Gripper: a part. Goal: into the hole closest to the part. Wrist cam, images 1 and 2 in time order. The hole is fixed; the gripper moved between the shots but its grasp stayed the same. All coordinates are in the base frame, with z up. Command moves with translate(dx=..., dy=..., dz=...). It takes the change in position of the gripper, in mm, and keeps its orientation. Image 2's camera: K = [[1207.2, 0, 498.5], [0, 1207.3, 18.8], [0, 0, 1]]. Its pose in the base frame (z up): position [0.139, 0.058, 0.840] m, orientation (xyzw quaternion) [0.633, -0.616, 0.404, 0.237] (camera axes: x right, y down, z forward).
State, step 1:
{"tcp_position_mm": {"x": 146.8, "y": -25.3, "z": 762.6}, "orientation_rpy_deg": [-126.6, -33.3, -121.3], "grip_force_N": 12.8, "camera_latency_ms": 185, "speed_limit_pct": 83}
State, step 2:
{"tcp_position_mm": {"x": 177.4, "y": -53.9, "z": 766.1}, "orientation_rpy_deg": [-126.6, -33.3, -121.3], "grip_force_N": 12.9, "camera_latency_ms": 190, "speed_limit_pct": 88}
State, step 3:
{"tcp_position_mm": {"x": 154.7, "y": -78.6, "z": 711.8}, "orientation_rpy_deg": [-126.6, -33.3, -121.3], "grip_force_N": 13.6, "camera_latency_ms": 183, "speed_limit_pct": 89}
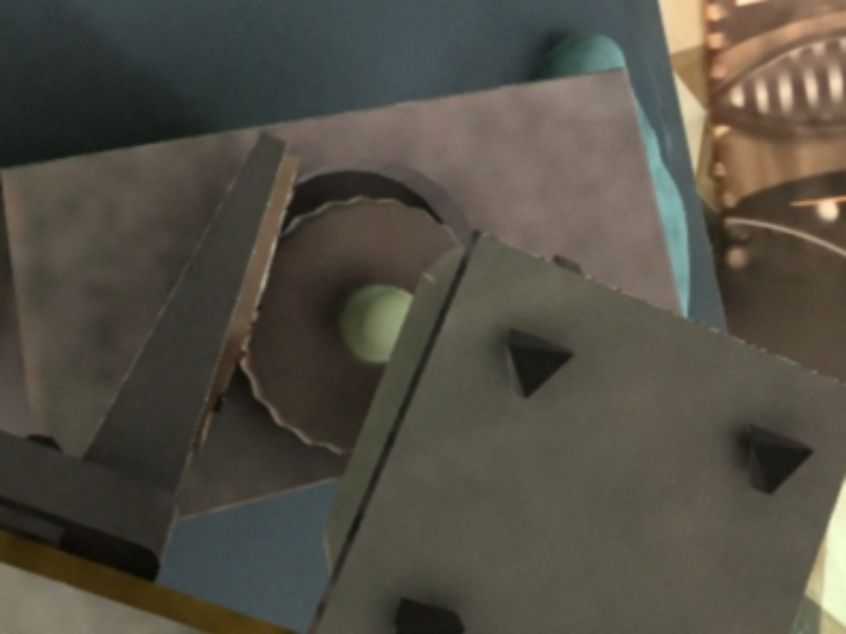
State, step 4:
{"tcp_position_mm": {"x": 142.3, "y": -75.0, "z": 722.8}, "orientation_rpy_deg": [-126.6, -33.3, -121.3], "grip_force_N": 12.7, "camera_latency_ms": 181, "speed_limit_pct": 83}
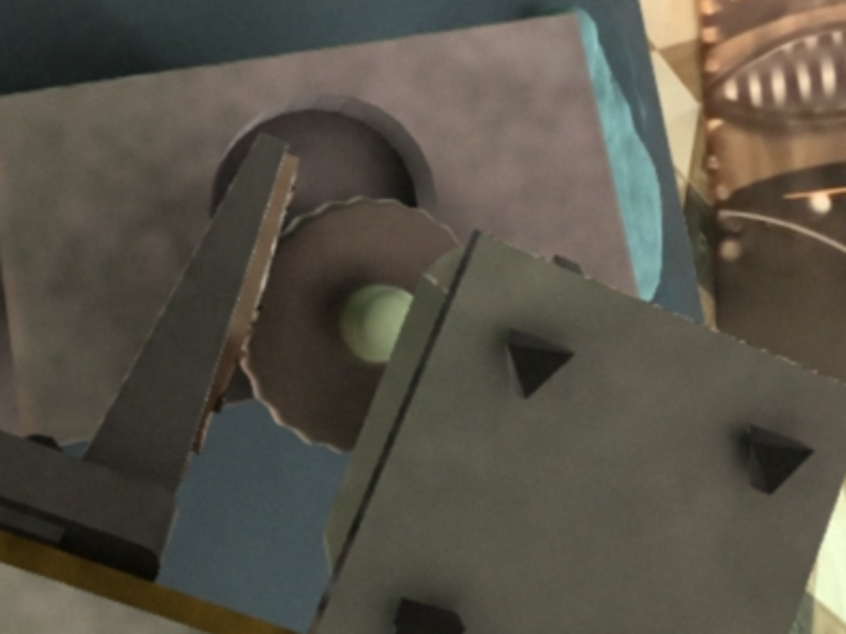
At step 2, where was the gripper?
{"x": 177.4, "y": -53.9, "z": 766.1}

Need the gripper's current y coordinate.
-75.0

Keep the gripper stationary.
translate(dx=0.0, dy=0.0, dz=0.0)

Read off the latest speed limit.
83%
